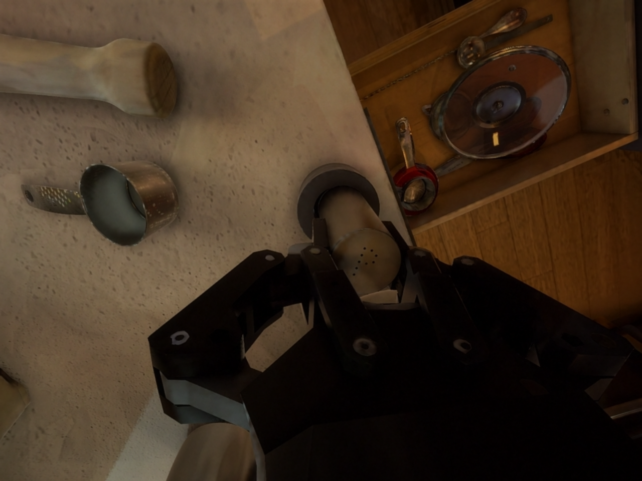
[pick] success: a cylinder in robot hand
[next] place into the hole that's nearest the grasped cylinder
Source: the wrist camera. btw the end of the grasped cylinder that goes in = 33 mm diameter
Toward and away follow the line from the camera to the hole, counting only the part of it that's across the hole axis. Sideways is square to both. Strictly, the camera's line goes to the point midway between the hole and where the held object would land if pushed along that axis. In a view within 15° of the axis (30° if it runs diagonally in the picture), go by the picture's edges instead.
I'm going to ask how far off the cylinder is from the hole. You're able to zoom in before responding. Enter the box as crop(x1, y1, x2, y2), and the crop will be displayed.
crop(260, 140, 410, 290)
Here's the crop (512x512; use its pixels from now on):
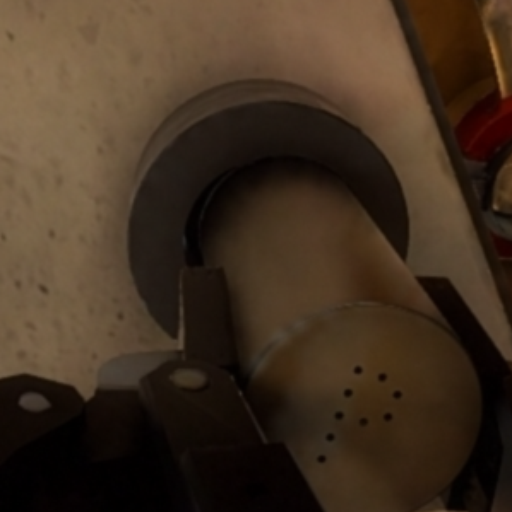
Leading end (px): [280, 235]
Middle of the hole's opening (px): [269, 244]
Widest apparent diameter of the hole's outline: 172 px
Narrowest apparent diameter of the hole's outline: 163 px
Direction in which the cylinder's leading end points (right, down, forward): [-0.06, -0.39, 0.92]
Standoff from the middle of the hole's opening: 2.4 mm
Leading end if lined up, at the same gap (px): [270, 247]
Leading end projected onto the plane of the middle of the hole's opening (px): [279, 231]
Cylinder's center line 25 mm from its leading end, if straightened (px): [296, 276]
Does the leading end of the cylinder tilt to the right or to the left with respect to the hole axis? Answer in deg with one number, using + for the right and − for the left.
-1
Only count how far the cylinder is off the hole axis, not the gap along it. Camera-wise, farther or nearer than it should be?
Nearer
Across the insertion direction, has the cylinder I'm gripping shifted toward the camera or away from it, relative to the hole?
It has shifted toward the camera.
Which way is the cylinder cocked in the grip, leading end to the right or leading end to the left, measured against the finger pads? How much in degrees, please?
0°
